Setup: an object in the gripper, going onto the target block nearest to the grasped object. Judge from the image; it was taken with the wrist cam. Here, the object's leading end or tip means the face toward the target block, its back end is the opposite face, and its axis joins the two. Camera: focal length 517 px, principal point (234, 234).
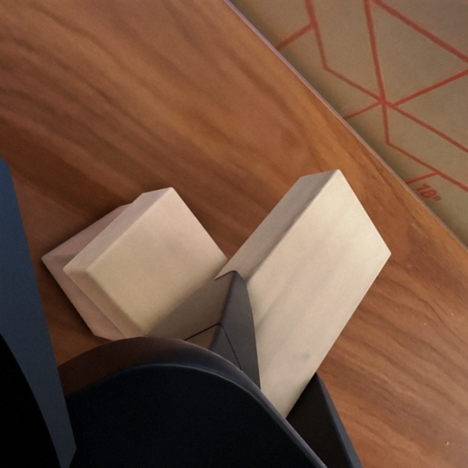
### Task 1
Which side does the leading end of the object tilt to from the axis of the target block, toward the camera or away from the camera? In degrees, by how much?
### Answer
Toward, 0.1°

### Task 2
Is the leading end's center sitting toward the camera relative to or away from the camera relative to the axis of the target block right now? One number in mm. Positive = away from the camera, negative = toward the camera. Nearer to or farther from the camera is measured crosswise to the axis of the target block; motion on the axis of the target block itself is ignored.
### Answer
17.3

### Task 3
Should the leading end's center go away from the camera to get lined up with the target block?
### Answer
No

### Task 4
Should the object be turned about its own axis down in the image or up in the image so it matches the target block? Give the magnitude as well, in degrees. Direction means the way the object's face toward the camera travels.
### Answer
Up, 1.0°

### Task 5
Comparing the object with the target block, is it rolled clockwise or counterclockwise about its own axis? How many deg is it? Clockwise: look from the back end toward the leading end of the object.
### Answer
Counterclockwise, 1.0°
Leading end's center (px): (232, 339)
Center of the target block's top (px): (170, 272)
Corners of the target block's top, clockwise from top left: (82, 269), (173, 183), (242, 275), (167, 364)
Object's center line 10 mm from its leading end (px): (259, 344)
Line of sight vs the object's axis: 36.7°
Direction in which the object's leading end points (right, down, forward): [-0.59, 0.04, 0.81]
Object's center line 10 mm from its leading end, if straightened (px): (258, 345)
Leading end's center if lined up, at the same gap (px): (179, 273)
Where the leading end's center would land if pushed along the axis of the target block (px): (223, 337)
